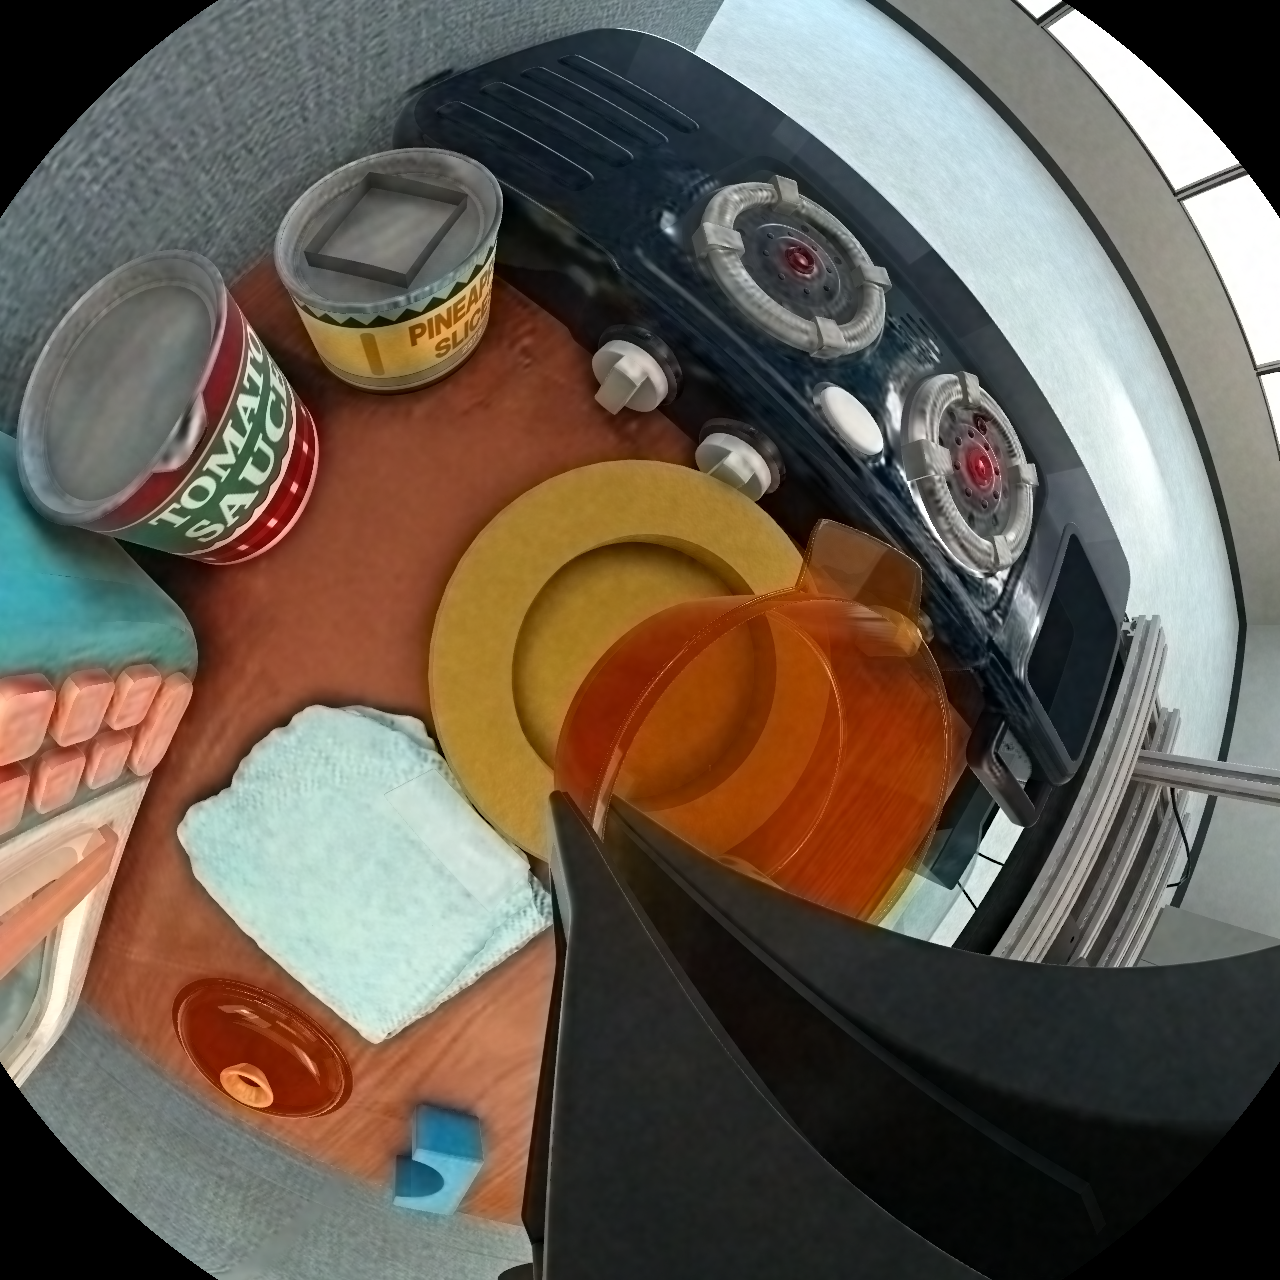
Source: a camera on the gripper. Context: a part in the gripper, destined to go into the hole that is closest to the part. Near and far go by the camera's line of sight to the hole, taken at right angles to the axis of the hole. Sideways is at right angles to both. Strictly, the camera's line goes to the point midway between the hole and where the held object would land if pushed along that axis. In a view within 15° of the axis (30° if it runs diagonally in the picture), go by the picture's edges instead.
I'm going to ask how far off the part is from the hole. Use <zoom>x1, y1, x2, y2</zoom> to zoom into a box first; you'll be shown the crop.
<zoom>380, 430, 1070, 1120</zoom>
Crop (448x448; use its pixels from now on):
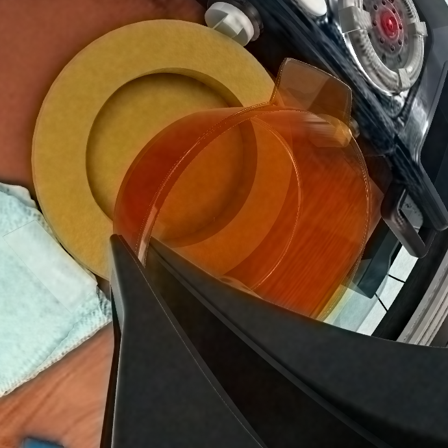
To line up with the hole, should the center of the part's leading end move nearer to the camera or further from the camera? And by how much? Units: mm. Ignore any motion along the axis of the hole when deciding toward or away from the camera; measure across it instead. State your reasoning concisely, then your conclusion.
Leading end at (220, 217), hole at (178, 159)
Gap along the axis ≈ 38.6 mm
Pushed straight in, it lands at (185, 199)
Its miss has a component of 20.5 px further from the camera
Scale that way ≈ 1.94 px/mm
Offset = 20.5 / 1.94 = 10.6 mm
Final answer: Nearer, 10.6 mm
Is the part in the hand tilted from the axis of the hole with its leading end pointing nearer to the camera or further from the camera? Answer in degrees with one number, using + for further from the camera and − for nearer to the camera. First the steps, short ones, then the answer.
If it were straight, the part would be seen about 30° from end-on
It's seen about 35° from end-on
Its rear end leans 35 - 30 = 5° further from the camera, so its leading end points nearer to the camera
Final answer: -5
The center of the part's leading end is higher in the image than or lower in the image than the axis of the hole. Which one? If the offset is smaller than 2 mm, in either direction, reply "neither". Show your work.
Leading end at (220, 217), hole at (178, 159)
Gap along the axis ≈ 38.6 mm
Pushed straight in, it lands at (185, 199)
Its miss has a component of 34.7 px toward the bottom of the picture
Scale that way ≈ 2.08 px/mm
Offset = 34.7 / 2.08 = 16.7 mm
Final answer: Lower
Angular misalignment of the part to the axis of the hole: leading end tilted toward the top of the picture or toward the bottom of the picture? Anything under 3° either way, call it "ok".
ok
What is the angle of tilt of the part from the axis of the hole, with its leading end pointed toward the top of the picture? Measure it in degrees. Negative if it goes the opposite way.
2
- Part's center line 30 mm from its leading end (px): (266, 244)
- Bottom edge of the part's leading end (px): (177, 310)
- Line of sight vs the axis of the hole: 20°
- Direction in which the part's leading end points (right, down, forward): [-0.35, -0.08, 0.93]
